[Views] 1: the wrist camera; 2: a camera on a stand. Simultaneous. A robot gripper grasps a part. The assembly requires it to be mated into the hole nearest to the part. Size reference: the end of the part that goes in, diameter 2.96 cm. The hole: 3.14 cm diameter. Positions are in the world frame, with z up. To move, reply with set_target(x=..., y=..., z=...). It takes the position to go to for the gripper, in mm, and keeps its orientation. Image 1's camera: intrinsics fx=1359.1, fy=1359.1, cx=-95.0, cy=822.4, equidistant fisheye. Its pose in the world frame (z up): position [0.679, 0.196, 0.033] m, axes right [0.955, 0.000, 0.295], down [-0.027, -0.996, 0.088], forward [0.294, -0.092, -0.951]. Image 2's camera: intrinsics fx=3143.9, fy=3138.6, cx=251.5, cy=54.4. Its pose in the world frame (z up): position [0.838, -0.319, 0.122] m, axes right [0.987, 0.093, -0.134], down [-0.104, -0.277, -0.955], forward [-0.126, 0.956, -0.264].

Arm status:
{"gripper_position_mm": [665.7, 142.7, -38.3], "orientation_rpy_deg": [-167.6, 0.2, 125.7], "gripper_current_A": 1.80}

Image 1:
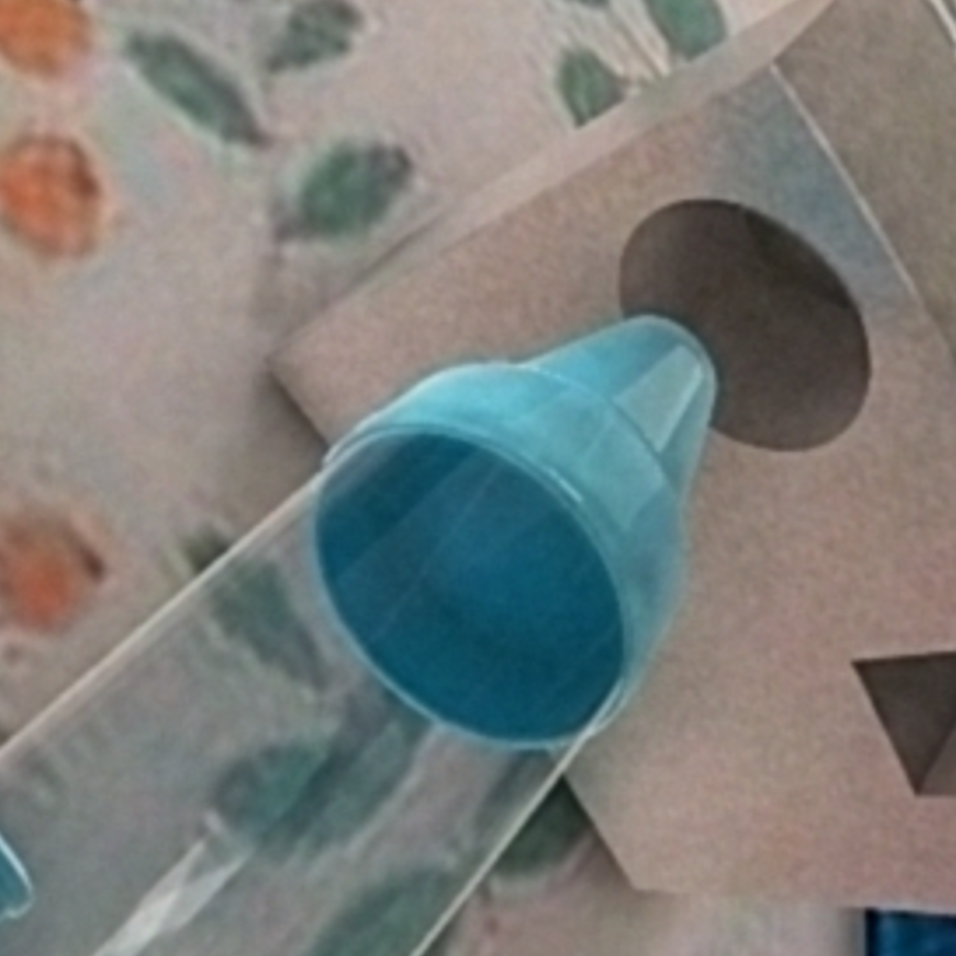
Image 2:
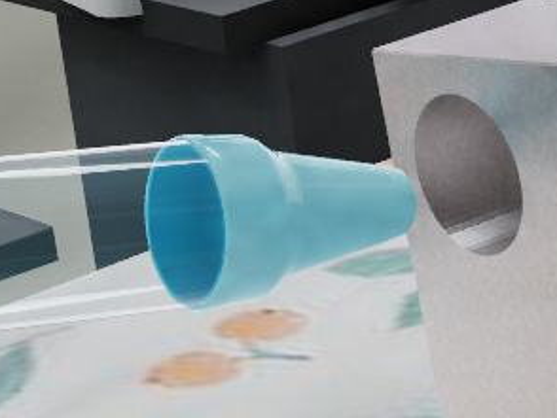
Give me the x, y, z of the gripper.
[665.7, 142.7, -38.3]
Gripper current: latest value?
1.80 A
